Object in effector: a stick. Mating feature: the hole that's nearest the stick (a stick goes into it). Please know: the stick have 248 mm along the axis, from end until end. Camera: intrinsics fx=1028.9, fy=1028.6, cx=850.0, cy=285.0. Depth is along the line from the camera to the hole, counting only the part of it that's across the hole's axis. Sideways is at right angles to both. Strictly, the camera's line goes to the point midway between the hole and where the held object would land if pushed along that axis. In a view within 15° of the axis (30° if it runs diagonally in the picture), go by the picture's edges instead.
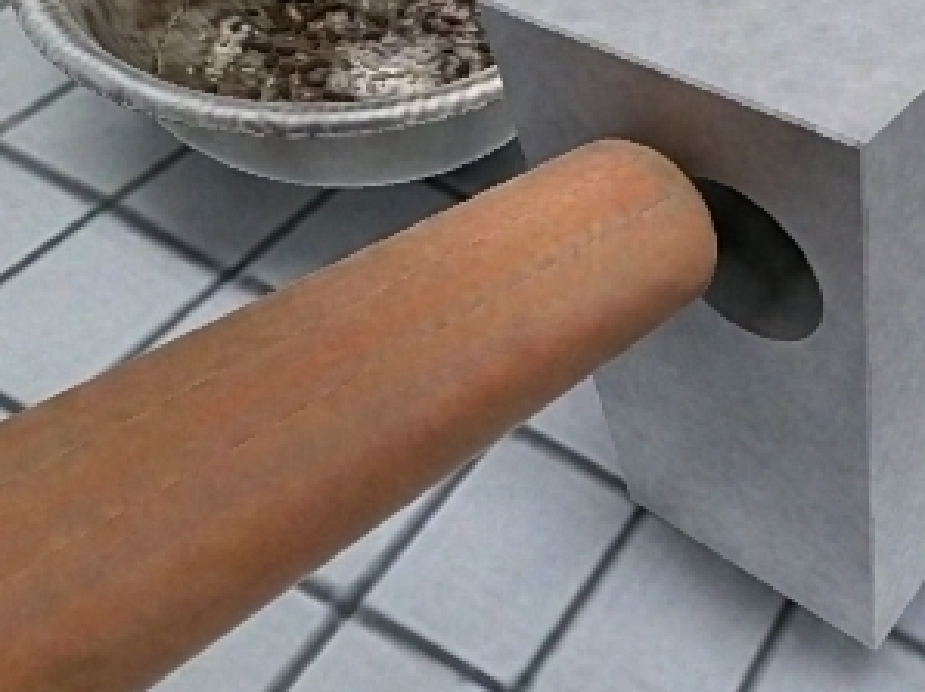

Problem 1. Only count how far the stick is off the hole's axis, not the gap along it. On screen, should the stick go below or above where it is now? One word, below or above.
below
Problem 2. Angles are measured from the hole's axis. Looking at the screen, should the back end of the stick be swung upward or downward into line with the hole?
downward
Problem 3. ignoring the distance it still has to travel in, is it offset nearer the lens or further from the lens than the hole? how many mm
further from the lens, 4.0 mm
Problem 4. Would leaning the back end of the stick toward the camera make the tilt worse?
Yes
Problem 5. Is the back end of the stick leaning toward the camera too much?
Yes
